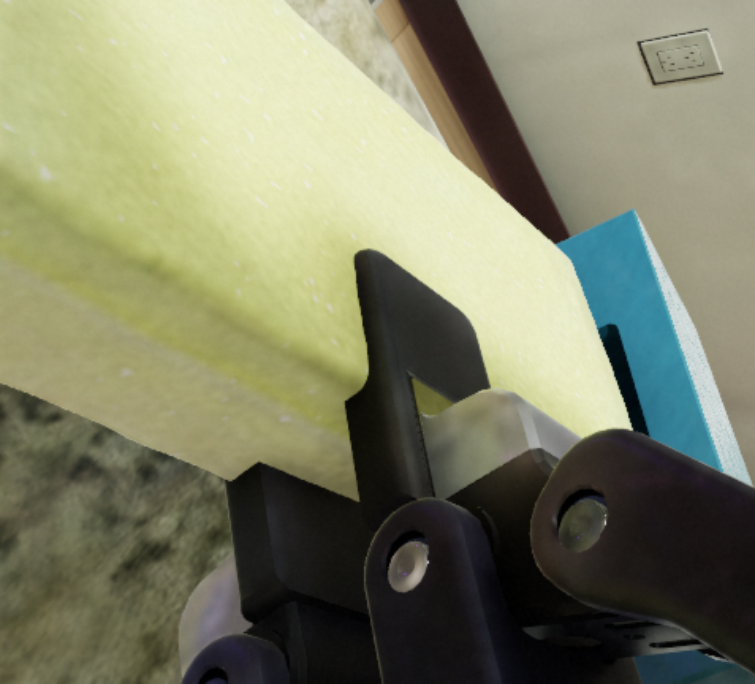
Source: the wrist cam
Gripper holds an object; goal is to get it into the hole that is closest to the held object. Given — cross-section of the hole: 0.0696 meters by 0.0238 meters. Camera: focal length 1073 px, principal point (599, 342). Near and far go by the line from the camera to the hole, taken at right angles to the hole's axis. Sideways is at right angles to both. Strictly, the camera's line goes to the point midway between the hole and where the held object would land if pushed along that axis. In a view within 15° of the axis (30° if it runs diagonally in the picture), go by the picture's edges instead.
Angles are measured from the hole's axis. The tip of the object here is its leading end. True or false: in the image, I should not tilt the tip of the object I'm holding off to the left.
False
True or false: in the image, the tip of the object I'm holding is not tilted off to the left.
True
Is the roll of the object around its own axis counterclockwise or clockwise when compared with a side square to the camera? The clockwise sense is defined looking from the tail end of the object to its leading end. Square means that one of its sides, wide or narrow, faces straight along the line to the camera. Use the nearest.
clockwise
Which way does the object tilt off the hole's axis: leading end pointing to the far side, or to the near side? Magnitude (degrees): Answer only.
far side, 9°
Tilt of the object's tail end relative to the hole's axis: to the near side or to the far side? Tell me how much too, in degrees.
near side, 9°
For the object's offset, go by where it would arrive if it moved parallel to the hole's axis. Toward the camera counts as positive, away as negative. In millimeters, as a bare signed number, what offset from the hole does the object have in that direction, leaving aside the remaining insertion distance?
1.4
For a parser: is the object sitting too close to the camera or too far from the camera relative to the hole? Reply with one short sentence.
It is too close to the camera.
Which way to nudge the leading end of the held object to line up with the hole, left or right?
left
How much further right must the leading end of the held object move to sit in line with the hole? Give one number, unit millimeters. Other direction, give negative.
-1.1
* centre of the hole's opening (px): (592, 464)
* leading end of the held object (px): (574, 427)
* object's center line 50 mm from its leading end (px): (387, 298)
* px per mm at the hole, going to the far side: 3.9
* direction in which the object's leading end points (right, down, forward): [0.51, 0.42, 0.75]
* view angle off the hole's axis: 45°
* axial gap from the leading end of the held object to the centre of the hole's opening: 11.5 mm
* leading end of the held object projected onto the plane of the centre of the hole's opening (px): (600, 465)
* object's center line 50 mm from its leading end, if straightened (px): (433, 221)
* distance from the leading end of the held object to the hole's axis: 1.8 mm
